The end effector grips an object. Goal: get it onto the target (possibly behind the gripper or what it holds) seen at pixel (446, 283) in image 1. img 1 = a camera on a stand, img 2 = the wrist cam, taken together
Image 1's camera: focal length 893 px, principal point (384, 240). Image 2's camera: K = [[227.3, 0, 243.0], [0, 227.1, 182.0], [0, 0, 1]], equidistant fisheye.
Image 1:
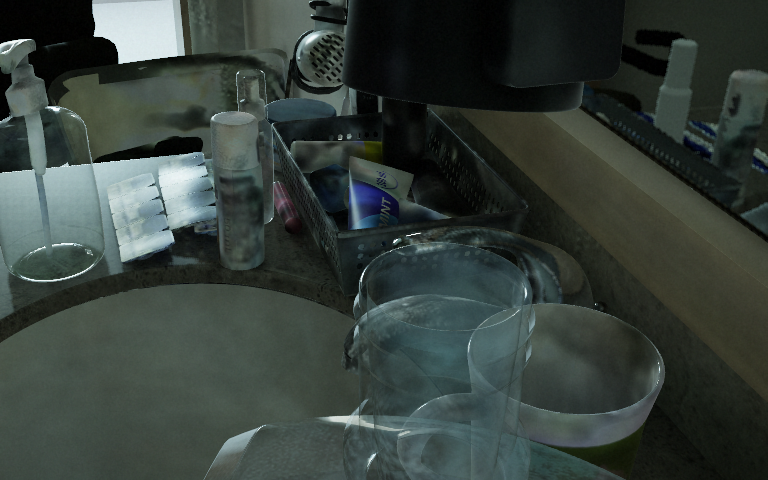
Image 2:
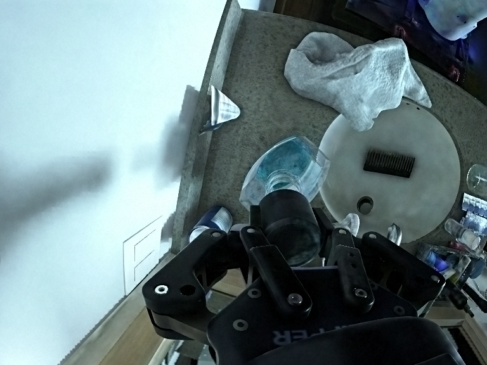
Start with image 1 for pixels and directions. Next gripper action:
Swing the object's back end 3° to the left and 12° nearer to the camera, pivoting on its leading end. Then slide it straight on.
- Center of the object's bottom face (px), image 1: (458, 94)
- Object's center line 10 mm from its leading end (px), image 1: (464, 36)
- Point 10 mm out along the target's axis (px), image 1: (448, 238)
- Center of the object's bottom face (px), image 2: (283, 213)
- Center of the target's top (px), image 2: (284, 198)
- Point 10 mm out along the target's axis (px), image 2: (283, 201)
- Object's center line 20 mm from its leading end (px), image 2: (287, 227)
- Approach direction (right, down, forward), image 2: [0.17, -0.22, 0.96]
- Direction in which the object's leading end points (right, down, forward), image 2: [0.03, -0.38, 0.92]
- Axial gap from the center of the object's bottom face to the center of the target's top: 3.90 cm
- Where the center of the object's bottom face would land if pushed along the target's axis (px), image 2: (284, 198)
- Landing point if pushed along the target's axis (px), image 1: (446, 282)
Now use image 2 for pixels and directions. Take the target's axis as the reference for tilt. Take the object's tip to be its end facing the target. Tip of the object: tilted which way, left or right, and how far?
8° to the left
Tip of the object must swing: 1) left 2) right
2
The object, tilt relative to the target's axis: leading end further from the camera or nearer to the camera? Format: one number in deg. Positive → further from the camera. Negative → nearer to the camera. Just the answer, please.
-10
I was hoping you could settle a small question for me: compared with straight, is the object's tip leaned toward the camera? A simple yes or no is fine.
Yes
